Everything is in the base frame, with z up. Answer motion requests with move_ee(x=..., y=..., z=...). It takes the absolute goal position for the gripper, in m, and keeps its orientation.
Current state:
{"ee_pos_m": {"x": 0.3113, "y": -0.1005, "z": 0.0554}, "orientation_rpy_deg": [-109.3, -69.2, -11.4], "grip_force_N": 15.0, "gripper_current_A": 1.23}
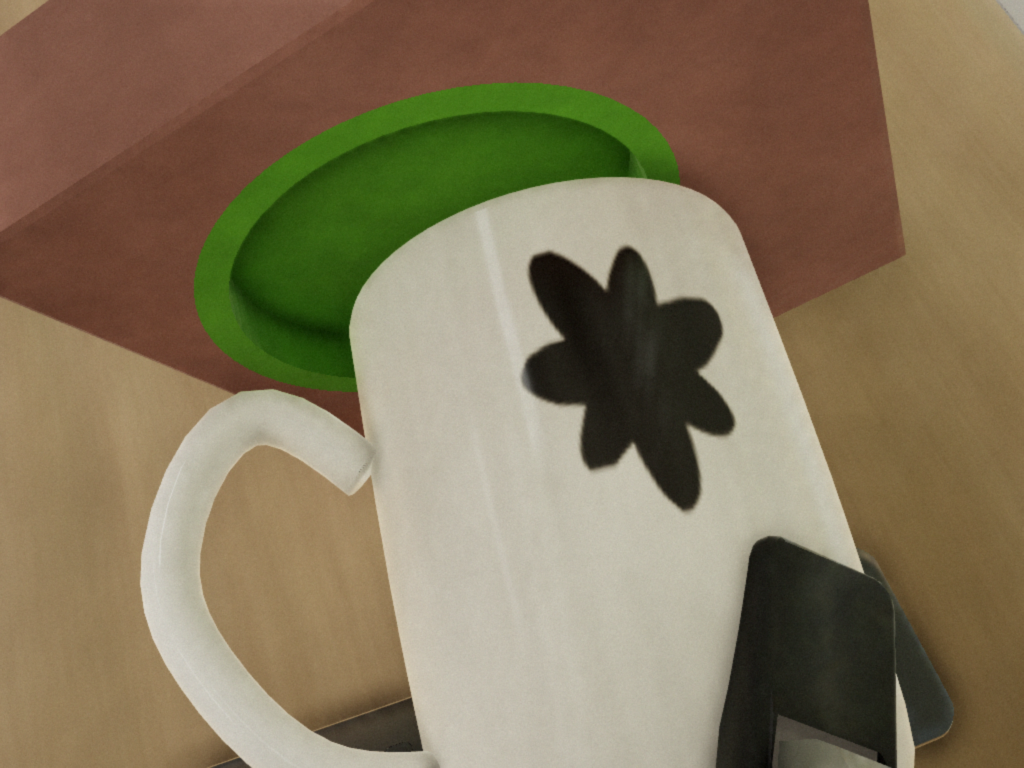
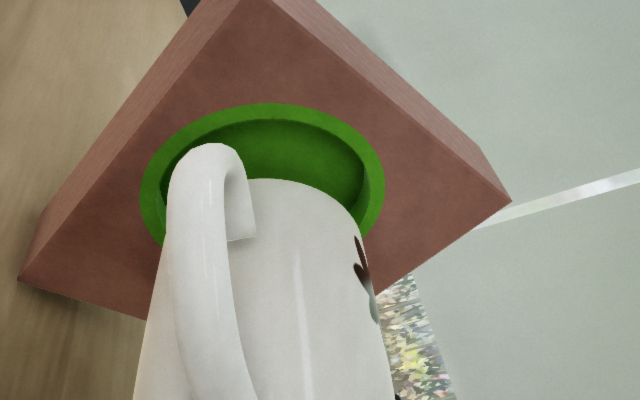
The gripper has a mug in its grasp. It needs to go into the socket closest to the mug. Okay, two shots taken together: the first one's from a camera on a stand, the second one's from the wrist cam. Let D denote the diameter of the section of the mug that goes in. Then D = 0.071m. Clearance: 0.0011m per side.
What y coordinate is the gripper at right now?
-0.1005
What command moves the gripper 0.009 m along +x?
move_ee(x=0.3203, y=-0.1005, z=0.0554)
